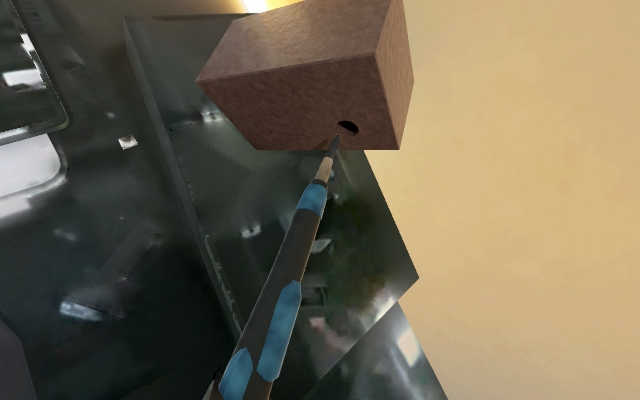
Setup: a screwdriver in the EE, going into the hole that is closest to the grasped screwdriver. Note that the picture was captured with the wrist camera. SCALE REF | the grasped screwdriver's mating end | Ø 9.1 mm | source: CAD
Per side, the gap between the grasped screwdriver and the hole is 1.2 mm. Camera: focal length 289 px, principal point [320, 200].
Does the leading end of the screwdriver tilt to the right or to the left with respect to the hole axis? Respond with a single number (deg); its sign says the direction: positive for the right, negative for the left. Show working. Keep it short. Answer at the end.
Leading end at [337, 135]
50 mm back along its center line: [305, 223]
If it were straight, that would be at [306, 228]
The difference has a component of 3.0 px to the left
At about 2.4 px/mm, that's 3.0 / 2.4 = 1.2 mm
Its back end leans asin(1.2 / 50) = 1° that way, so its leading end points to the right
Final answer: 1
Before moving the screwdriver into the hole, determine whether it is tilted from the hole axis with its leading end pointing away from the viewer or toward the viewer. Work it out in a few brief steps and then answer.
Leading end at [337, 135]
50 mm back along its center line: [305, 223]
If it were straight, that would be at [306, 228]
The difference has a component of 3.6 px toward the viewer
At about 0.72 px/mm, that's 3.6 / 0.72 = 5.0 mm
Its back end leans asin(5.0 / 50) = 6° that way, so its leading end points away from the viewer
Final answer: away
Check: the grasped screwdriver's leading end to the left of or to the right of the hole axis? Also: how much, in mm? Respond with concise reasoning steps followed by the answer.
Leading end at [337, 135], hole at [347, 128]
Gap along the axis ≈ 5.8 mm
Pushed straight in, it lands at [340, 126]
Its miss has a component of 7.4 px to the left
Scale that way ≈ 2.0 px/mm
Offset = 7.4 / 2.0 = 3.7 mm
Final answer: 3.7 mm left
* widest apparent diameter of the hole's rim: 24 px
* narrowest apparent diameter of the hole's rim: 15 px
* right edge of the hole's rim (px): [358, 132]
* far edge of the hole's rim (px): [344, 135]
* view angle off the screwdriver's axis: 48°
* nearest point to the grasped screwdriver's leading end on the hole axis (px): [344, 137]
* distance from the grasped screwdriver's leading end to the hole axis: 3.7 mm
